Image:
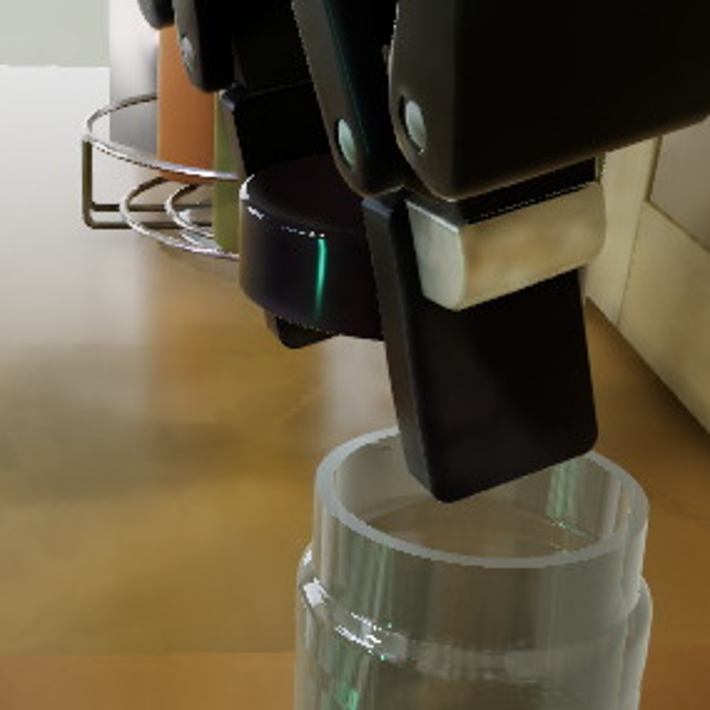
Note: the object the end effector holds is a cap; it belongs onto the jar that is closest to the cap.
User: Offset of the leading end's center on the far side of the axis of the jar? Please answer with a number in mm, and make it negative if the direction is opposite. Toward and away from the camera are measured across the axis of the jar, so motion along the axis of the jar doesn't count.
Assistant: +22
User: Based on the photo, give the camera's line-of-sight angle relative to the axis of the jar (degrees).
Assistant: 65°
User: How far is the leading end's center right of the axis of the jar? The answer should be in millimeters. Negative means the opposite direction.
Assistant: -10
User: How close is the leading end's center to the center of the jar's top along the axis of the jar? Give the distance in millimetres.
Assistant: 18 mm
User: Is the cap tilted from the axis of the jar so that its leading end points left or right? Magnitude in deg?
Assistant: 0°
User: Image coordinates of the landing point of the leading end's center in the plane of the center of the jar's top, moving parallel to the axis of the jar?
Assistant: [402, 409]
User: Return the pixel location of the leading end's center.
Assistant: [410, 282]
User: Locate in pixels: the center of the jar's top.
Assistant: [479, 487]
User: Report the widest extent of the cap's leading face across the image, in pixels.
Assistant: 349 px
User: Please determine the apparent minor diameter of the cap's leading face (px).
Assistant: 112 px
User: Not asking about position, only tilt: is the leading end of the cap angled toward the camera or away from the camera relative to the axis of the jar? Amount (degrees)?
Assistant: Away, 1°
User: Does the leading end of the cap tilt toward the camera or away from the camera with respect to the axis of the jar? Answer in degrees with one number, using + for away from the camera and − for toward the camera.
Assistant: +1
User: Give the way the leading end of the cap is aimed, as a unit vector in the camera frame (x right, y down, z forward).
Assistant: [-0.02, 0.94, 0.33]
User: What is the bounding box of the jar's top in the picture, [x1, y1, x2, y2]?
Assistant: [314, 422, 645, 568]
